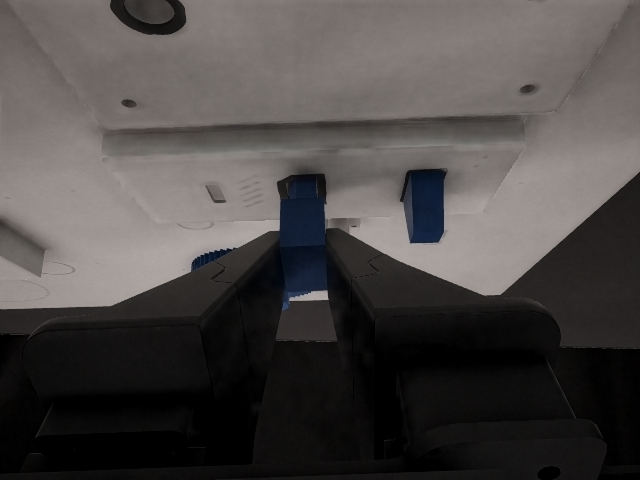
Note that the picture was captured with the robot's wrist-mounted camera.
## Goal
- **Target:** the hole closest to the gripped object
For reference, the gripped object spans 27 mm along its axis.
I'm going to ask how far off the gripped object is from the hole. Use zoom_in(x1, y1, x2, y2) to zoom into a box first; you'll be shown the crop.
zoom_in(200, 130, 390, 320)
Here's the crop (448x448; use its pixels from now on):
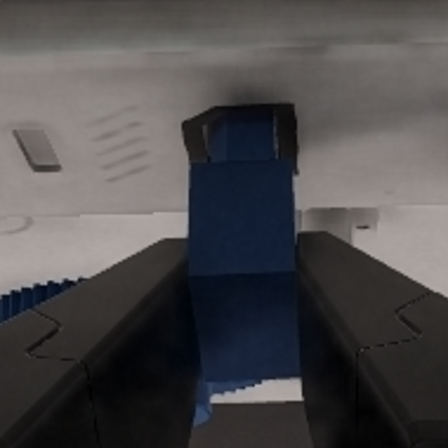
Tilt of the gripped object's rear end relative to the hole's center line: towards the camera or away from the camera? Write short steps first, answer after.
If it were straight, the gripped object would be seen about 66° from end-on
It's seen about 47° from end-on
Its rear end leans 66 - 47 = 19° towards the camera, so its leading end points away from the camera
Final answer: towards
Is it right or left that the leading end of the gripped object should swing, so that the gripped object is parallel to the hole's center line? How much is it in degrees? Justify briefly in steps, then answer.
Leading end at (246, 156)
20 mm back along its center line: (247, 281)
If it were straight, that would be at (248, 306)
The difference has a component of 1.0 px left
At about 8.36 px/mm, that's 1.0 / 8.36 = 0.1 mm
Its rear end leans asin(0.1 / 20) = 0° that way
Final answer: 0 deg
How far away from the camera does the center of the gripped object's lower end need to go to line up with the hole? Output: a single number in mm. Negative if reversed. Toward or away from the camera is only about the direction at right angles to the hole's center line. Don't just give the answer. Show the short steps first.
Leading end at (246, 156), hole at (241, 143)
Gap along the axis ≈ 4.8 mm
Pushed straight in, it lands at (246, 121)
Its miss has a component of 21.8 px towards the camera
Scale that way ≈ 3.25 px/mm
Offset = 21.8 / 3.25 = 6.7 mm
Final answer: 6.7
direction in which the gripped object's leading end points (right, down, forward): [-0.02, -0.78, 0.62]
